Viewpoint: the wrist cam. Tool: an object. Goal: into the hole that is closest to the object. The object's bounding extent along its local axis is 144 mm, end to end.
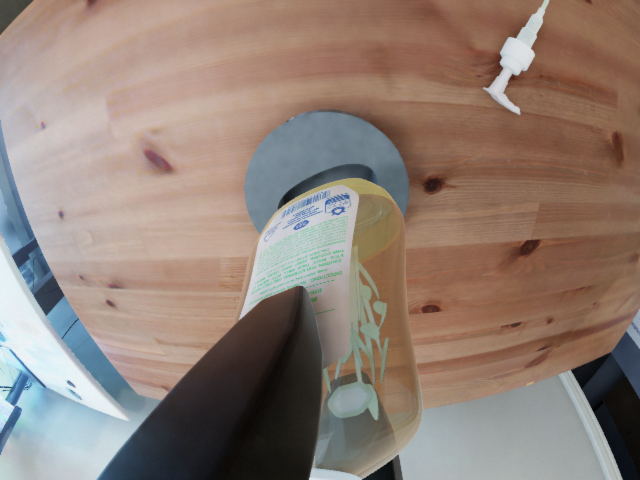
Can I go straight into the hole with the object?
Not yet. Move the object 0.1 cm right and 0.7 cm to the far side. Then guide it straight in.

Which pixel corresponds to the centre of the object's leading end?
x=324, y=217

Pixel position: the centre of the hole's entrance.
x=326, y=197

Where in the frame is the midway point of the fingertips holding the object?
x=314, y=356

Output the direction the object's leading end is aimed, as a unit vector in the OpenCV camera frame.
[0.04, -0.50, 0.86]

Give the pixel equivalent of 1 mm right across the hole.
1.4

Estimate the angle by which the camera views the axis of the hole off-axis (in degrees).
21

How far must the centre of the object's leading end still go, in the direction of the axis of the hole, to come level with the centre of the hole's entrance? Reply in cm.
4.9 cm

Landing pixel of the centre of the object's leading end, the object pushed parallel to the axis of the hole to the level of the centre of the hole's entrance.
x=325, y=188

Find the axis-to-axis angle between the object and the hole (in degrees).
1

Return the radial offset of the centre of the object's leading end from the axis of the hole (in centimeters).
0.7
